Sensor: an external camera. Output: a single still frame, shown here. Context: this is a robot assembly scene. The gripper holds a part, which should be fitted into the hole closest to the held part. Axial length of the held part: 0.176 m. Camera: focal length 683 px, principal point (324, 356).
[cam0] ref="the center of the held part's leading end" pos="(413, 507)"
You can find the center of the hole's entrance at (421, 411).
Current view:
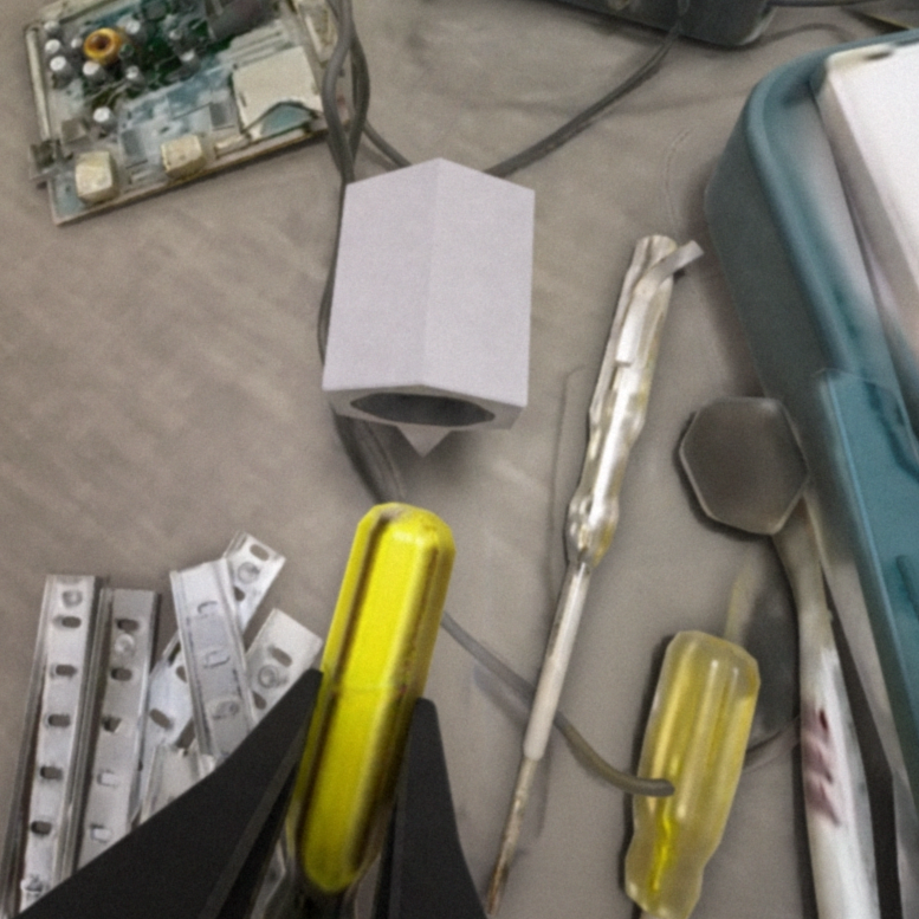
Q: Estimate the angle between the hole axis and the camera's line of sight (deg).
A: 78
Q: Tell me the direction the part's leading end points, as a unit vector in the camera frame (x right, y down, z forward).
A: [0.24, -0.97, 0.07]
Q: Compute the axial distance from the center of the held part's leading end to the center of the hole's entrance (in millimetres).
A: 19.4
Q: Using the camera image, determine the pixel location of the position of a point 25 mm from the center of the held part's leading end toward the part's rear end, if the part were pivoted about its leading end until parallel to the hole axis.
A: (402, 645)
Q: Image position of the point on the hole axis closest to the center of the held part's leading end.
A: (414, 508)
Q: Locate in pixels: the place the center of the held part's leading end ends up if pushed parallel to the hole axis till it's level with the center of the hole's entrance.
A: (420, 410)
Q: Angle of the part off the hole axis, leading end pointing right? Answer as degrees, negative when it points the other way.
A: 9
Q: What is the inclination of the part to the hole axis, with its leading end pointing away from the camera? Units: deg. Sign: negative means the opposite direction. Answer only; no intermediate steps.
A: -11
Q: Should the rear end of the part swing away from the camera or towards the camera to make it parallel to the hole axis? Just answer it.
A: Towards
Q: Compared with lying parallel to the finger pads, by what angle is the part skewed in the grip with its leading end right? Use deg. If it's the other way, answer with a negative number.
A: -1
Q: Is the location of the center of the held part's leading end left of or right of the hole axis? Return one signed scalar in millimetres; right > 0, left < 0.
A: -0.2
